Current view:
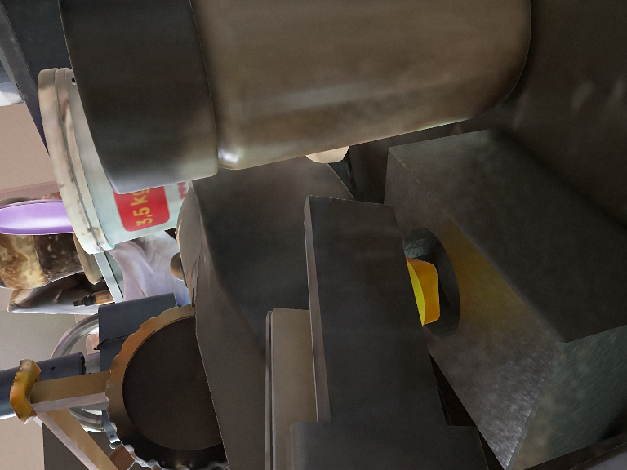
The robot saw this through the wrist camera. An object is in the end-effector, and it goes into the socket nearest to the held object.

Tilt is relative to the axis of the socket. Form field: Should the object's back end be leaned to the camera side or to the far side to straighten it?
The back end should be leaned 11.4° to the far side.
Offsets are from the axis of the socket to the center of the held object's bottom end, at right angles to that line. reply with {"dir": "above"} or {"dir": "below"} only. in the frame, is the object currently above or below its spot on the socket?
{"dir": "below"}
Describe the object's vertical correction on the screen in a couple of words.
Move it up
